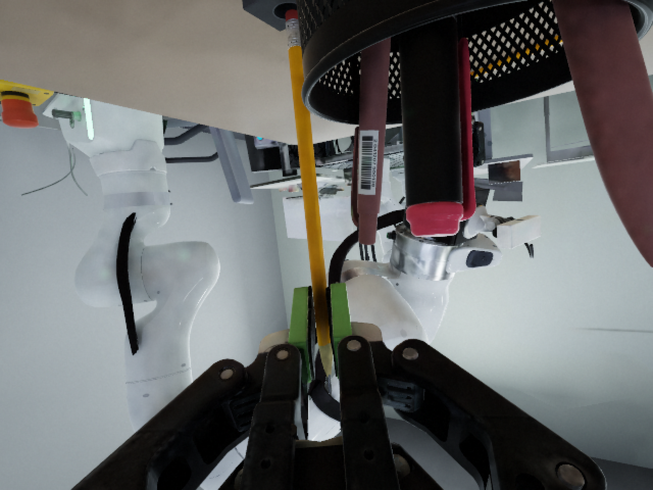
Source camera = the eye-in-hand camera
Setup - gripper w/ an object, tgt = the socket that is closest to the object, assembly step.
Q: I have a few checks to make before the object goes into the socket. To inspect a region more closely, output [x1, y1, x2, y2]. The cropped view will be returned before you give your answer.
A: [240, 0, 350, 110]
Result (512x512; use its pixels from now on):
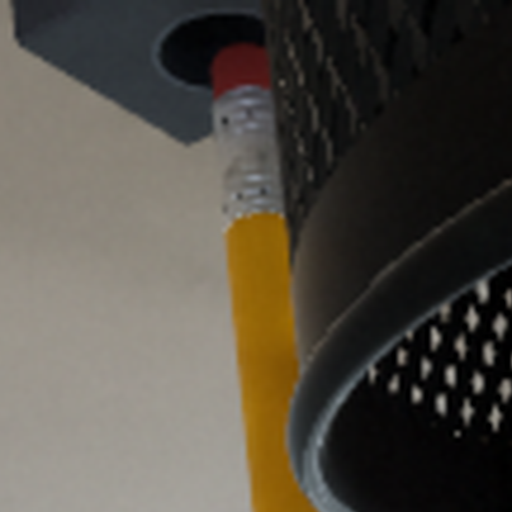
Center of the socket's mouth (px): (222, 52)
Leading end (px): (243, 61)
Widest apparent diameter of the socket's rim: 127 px
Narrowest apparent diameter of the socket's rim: 75 px
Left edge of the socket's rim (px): (158, 57)
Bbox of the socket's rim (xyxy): [158, 12, 285, 88]
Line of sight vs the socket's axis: 61°
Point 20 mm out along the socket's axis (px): (245, 261)
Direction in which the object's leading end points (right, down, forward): [-0.10, -0.99, -0.06]
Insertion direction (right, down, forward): [-0.11, -0.99, -0.12]
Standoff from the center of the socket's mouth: 1.5 mm
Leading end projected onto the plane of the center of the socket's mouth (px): (241, 45)

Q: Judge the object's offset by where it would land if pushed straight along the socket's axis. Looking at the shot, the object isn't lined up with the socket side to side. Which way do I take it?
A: Left

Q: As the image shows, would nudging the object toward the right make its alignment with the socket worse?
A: Yes

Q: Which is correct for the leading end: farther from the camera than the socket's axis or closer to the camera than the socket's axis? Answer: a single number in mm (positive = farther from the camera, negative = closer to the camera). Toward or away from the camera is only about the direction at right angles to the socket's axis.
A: -0.8

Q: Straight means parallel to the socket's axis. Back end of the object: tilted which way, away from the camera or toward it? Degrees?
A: Toward the camera, 4°

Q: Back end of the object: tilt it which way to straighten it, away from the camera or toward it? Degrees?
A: Away from the camera, 4°
